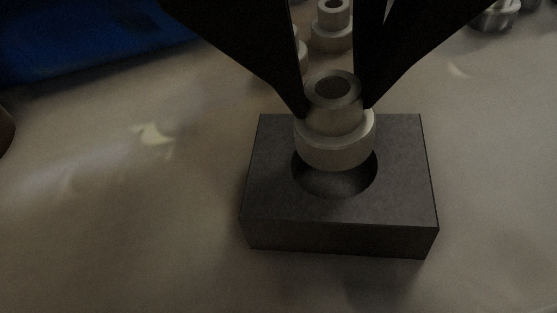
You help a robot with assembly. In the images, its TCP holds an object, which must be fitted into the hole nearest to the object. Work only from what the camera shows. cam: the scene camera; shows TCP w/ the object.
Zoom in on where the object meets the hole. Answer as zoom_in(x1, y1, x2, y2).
zoom_in(200, 50, 400, 250)
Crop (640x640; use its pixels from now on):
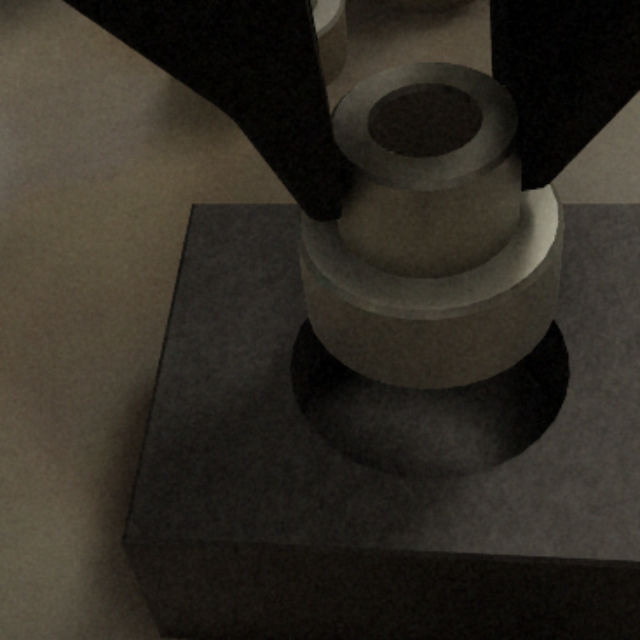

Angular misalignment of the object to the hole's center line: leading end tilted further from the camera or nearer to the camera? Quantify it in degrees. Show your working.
Leading end at (429, 290)
20 mm back along its center line: (425, 163)
If it were straight, that would be at (429, 165)
The difference has a component of 2.5 px further from the camera
At about 6.56 px/mm, that's 2.5 / 6.56 = 0.4 mm
Its back end leans asin(0.4 / 20) = 1° that way, so its leading end points nearer to the camera
Answer: nearer, 1°

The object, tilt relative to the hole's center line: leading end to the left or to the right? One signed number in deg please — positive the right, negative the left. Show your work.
Leading end at (429, 290)
20 mm back along its center line: (425, 163)
If it were straight, that would be at (429, 165)
The difference has a component of 4.1 px to the left
At about 9.63 px/mm, that's 4.1 / 9.63 = 0.4 mm
Its back end leans asin(0.4 / 20) = 1° that way, so its leading end points to the right
Answer: 1

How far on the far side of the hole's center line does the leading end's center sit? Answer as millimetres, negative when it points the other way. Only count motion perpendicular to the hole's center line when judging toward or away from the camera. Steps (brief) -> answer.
Leading end at (429, 290), hole at (427, 361)
Gap along the axis ≈ 10.3 mm
Pushed straight in, it lands at (429, 344)
Its miss has a component of 17.5 px further from the camera
Scale that way ≈ 6.34 px/mm
Offset = 17.5 / 6.34 = 2.8 mm
Answer: 2.8
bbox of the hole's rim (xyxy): [290, 259, 568, 479]
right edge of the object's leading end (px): (557, 287)
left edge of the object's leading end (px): (306, 292)
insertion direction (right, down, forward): [0.12, 0.62, 0.78]
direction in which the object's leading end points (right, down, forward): [0.14, 0.63, 0.76]
